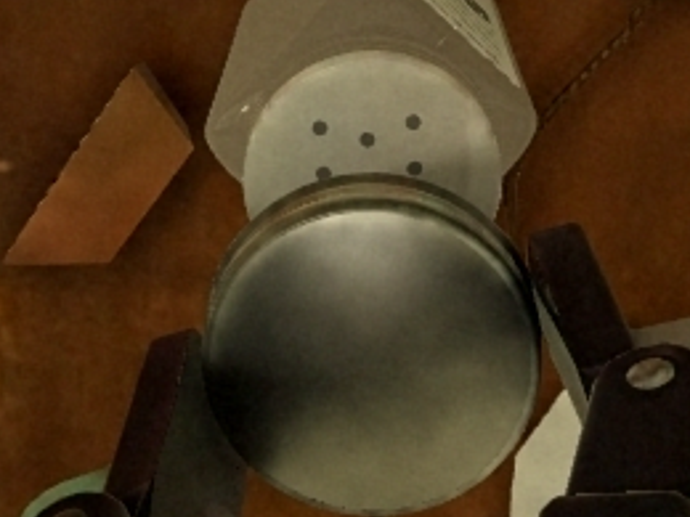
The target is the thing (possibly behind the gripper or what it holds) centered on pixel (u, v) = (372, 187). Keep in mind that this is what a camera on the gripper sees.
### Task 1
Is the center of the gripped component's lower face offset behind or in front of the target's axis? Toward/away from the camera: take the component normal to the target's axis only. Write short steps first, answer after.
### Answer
Leading end at [372, 334], target at [372, 187]
Gap along the axis ≈ 27.0 mm
Pushed straight on, it lands at [369, 247]
Its miss has a component of 59.6 px away from the viewer
Scale that way ≈ 6.04 px/mm
Offset = 59.6 / 6.04 = 9.9 mm
=> behind
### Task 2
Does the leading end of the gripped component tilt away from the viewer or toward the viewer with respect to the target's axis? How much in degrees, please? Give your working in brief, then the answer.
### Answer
If it were straight, the gripped component would be seen about 30° from end-on
It's seen about 21° from end-on
Its rear end leans 30 - 21 = 9° toward the viewer, so its leading end points away from the viewer
=> 9 deg away
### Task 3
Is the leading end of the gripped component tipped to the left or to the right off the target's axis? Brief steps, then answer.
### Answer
Leading end at [372, 334]
10 mm back along its center line: [369, 363]
If it were straight, that would be at [373, 373]
The difference has a component of 3.6 px to the left
At about 7.96 px/mm, that's 3.6 / 7.96 = 0.5 mm
Its rear end leans asin(0.5 / 10) = 3° that way, so its leading end points to the right
=> right
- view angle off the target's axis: 23 deg
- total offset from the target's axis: 9.9 mm
